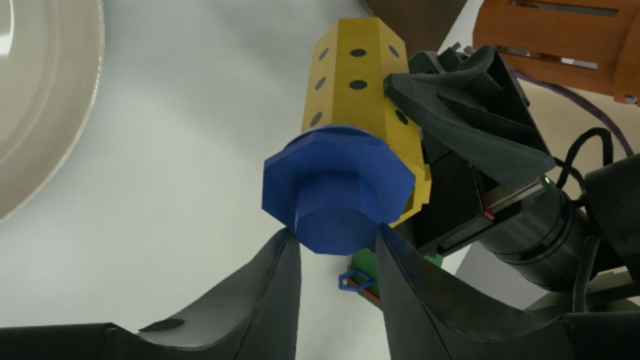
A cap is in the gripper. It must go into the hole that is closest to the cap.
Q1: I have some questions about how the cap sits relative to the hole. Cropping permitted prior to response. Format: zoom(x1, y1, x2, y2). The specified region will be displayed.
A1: zoom(150, 0, 460, 310)
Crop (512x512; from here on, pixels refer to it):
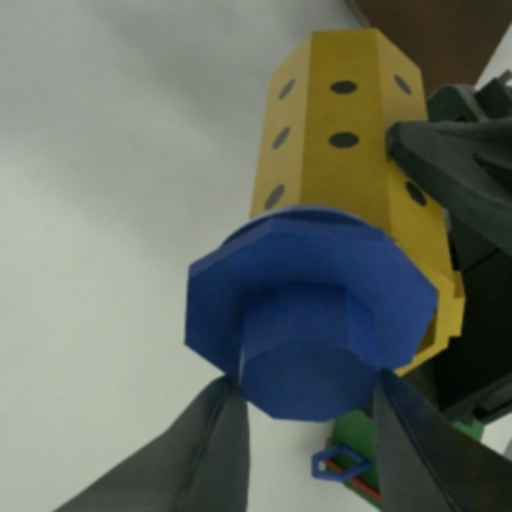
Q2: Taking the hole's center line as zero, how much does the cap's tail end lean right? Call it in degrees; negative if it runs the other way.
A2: 3
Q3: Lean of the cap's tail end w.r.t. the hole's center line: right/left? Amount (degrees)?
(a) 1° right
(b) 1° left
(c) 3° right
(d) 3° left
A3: c
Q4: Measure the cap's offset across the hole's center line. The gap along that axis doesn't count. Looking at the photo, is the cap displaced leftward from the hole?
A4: Yes
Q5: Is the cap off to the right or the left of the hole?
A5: It's off to the left.
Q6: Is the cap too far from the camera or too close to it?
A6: Too close to the camera, by 17.5 mm.
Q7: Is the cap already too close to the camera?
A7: Yes
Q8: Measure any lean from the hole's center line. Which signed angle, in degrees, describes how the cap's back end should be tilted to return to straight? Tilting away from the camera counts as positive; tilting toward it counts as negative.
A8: -5°
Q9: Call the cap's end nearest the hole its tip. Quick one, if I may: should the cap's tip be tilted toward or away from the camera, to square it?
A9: Away
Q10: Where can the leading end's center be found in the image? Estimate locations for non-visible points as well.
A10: (305, 268)
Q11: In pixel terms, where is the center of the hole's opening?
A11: (345, 319)
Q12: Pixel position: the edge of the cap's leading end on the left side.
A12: (217, 269)
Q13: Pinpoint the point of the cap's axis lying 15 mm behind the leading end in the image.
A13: (306, 324)
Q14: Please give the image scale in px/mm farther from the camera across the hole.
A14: 3.2
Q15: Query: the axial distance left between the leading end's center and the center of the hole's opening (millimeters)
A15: 3.1
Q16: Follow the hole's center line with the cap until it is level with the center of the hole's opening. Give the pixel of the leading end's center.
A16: (305, 258)
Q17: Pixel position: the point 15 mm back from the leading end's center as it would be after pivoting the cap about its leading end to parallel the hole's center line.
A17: (302, 320)
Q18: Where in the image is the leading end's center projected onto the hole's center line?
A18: (345, 329)
